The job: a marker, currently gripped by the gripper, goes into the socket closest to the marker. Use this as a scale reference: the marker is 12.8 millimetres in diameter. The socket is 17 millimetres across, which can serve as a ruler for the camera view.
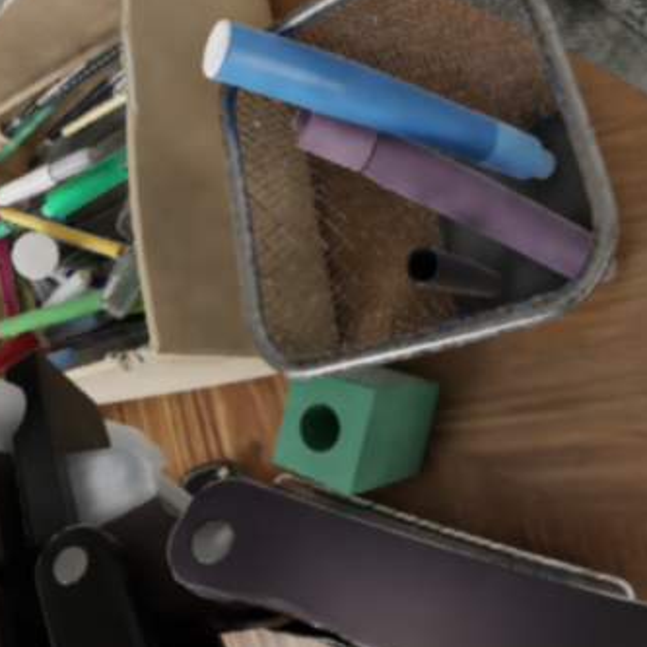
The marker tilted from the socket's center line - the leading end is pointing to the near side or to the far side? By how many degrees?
29° to the far side
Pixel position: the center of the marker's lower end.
[163, 463]
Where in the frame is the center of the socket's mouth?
[319, 428]
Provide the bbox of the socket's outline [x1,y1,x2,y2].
[299, 403, 339, 452]
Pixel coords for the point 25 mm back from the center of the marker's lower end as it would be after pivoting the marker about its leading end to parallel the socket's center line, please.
[85, 470]
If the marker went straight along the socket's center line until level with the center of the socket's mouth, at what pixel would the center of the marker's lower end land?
[318, 441]
